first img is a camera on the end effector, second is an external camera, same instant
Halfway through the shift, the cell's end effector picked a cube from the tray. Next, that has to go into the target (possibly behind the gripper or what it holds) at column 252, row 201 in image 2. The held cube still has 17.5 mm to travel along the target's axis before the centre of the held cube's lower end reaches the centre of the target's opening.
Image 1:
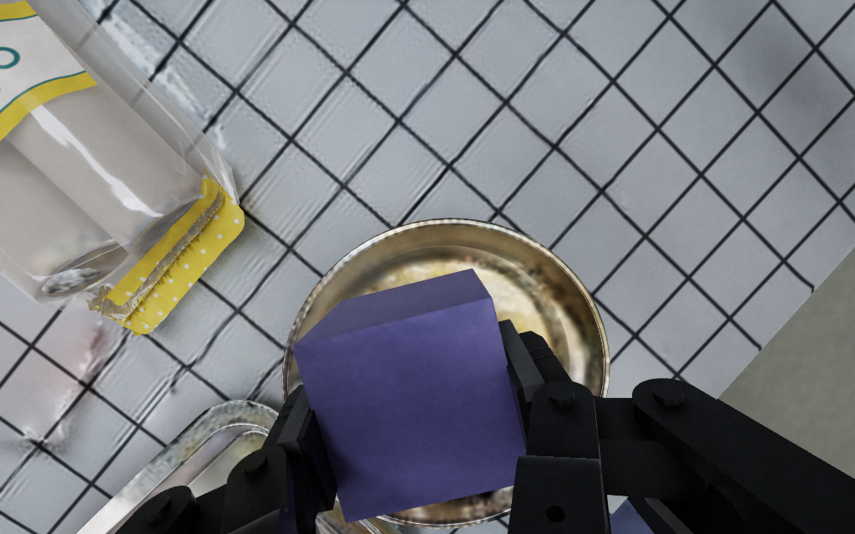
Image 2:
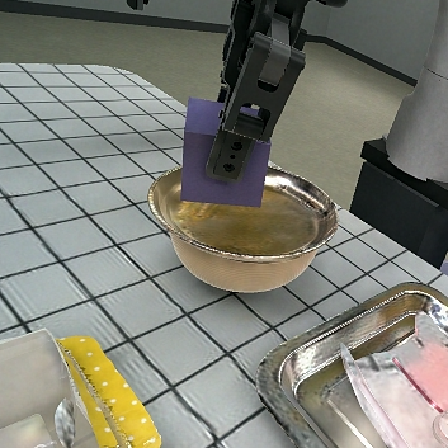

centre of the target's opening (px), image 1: (450, 381)
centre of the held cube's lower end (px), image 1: (422, 347)
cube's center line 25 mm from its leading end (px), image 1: (420, 374)
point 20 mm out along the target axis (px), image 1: (455, 402)
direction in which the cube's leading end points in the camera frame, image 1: [0.01, -0.14, 0.99]
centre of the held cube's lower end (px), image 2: (222, 184)
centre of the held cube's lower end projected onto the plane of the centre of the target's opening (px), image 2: (219, 204)
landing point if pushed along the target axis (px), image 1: (421, 334)
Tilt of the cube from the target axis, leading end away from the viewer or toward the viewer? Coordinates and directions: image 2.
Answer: away
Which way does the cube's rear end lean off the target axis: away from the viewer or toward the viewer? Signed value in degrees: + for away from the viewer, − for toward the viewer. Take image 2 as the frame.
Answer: -3.3
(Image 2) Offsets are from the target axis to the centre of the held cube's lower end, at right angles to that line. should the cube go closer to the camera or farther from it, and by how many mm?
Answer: farther from the camera, 9.2 mm
